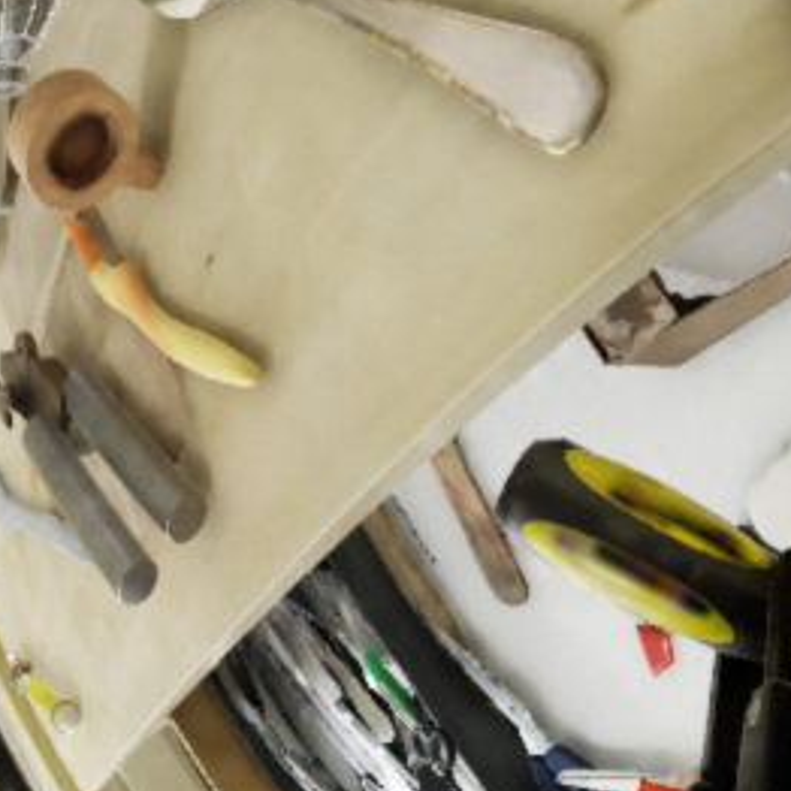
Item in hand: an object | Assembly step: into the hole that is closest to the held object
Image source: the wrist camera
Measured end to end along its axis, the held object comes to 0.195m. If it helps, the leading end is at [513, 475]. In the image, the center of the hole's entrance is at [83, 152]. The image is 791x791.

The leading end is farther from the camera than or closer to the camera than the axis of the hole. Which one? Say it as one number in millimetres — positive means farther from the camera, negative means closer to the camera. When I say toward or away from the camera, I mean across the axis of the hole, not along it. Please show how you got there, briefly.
Leading end at [513, 475], hole at [83, 152]
Gap along the axis ≈ 180.0 mm
Pushed straight in, it lands at [141, 144]
Its miss has a component of 37.7 px farther from the camera
Scale that way ≈ 2.42 px/mm
Offset = 37.7 / 2.42 = 15.6 mm
Final answer: 15.6
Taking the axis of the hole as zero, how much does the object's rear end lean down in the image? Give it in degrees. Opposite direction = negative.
-10
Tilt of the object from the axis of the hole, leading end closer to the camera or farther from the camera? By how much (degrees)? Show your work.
If it were straight, the object would be seen about 69° from end-on
It's seen about 79° from end-on
Its rear end leans 79 - 69 = 10° farther from the camera, so its leading end points closer to the camera
Final answer: Closer, 10°
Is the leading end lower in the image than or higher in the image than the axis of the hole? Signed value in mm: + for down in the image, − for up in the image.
-15.1
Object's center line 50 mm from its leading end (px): [725, 592]
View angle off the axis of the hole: 30°
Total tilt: 14°
